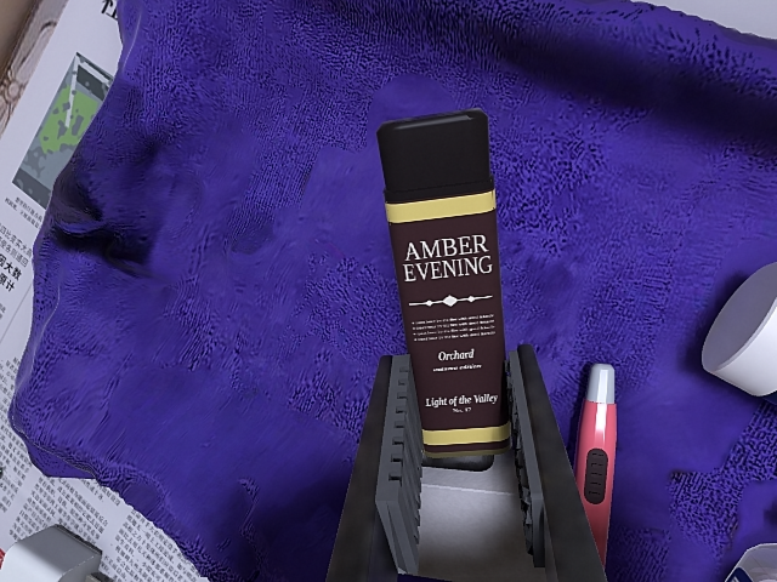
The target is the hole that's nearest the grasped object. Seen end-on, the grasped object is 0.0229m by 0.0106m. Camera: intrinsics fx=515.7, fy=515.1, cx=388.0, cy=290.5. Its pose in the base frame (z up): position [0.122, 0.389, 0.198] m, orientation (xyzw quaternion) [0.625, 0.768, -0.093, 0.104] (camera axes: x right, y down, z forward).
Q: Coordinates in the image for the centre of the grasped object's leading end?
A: (466,444)
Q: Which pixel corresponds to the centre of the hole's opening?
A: (448,451)
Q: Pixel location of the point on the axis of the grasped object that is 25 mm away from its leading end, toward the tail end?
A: (457,361)
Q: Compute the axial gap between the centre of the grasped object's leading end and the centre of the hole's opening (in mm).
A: 2
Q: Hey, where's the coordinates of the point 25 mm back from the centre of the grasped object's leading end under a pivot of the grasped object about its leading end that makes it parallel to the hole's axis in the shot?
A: (459,368)
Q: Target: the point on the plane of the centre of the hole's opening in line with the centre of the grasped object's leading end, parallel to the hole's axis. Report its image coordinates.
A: (466,449)
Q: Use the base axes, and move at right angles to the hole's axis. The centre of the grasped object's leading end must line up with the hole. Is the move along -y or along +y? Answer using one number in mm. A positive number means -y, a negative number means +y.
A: 5
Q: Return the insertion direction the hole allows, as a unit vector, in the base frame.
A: [0.84, 0.17, -0.52]
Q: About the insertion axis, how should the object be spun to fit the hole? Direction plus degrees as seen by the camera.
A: CW 10°
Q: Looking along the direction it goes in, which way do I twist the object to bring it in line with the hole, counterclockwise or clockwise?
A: Twist it 10° clockwise.
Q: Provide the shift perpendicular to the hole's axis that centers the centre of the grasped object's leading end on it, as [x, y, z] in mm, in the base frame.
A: [1.5, -4.6, 0.9]
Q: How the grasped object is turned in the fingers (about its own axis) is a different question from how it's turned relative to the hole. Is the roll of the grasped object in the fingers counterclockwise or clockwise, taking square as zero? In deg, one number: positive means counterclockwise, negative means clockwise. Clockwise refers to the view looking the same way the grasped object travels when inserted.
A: 2
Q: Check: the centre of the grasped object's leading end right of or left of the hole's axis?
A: Right
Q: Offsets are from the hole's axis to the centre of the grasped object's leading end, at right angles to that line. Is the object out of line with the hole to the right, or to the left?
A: right
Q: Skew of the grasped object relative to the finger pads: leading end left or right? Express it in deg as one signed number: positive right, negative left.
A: -1
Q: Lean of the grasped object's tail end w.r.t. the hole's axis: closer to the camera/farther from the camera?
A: Farther
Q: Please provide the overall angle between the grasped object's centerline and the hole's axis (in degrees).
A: 7
